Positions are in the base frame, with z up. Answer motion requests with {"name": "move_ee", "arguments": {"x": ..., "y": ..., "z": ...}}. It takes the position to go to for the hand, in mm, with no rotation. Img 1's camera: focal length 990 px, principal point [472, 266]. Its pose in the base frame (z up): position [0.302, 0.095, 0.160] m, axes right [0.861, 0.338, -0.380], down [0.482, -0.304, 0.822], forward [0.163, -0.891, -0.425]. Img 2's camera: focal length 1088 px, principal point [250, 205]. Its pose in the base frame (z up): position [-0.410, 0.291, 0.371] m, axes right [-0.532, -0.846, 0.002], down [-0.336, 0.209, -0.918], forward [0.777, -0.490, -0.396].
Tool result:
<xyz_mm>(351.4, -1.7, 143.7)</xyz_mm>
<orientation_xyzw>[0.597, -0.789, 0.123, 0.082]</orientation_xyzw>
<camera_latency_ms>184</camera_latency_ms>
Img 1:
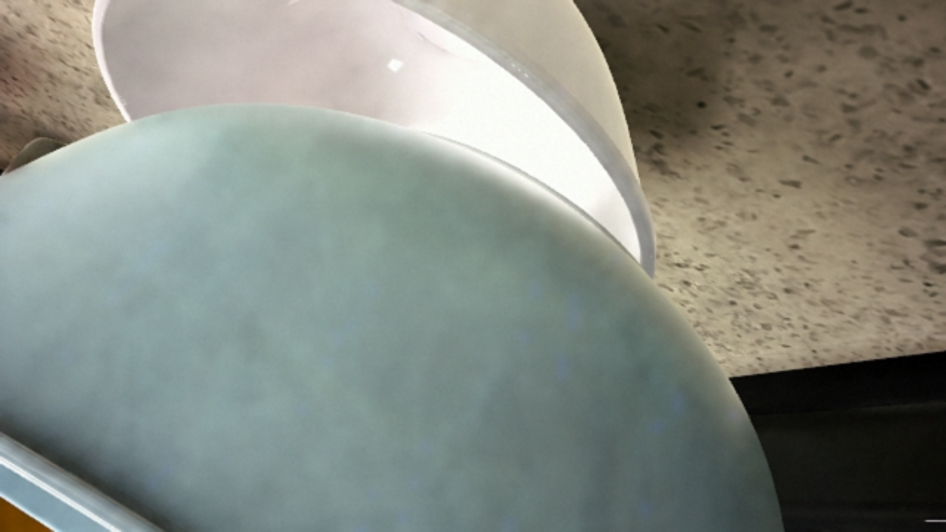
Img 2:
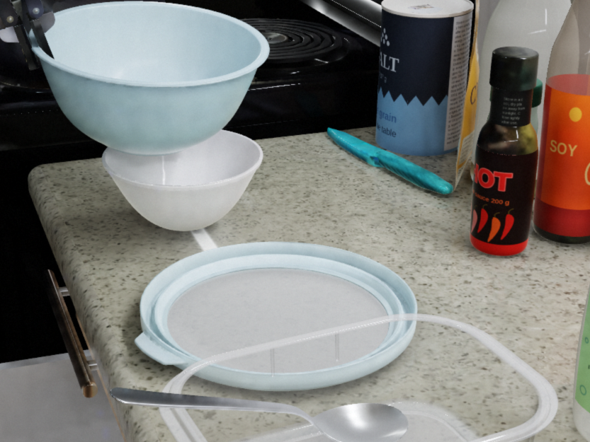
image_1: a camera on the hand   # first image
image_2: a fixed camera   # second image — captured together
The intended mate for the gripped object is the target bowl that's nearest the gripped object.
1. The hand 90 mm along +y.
{"name": "move_ee", "arguments": {"x": 351.4, "y": 88.3, "z": 143.7}}
